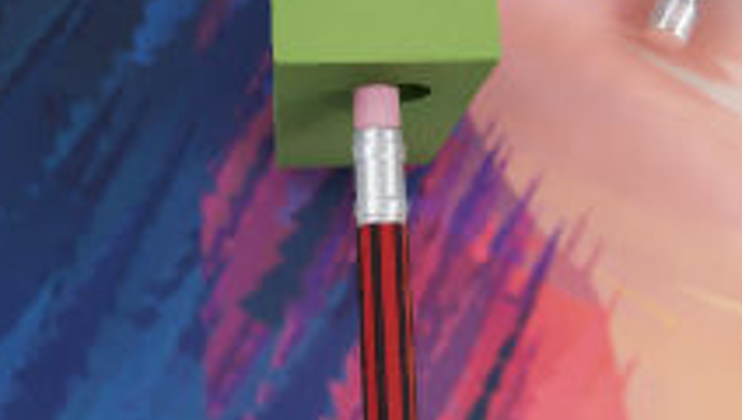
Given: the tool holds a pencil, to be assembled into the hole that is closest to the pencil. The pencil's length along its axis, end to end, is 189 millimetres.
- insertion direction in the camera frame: [-0.04, -0.97, 0.25]

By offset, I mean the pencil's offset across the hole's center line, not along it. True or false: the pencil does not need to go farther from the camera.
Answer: False

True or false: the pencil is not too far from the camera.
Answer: True

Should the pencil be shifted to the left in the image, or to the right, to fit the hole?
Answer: It should be shifted to the right.
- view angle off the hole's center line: 74 degrees
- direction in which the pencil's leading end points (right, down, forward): [-0.04, -0.98, 0.20]
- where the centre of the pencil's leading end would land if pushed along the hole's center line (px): (375, 83)
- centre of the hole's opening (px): (396, 93)

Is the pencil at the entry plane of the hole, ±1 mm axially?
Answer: yes
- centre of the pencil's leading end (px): (376, 88)
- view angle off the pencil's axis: 77 degrees
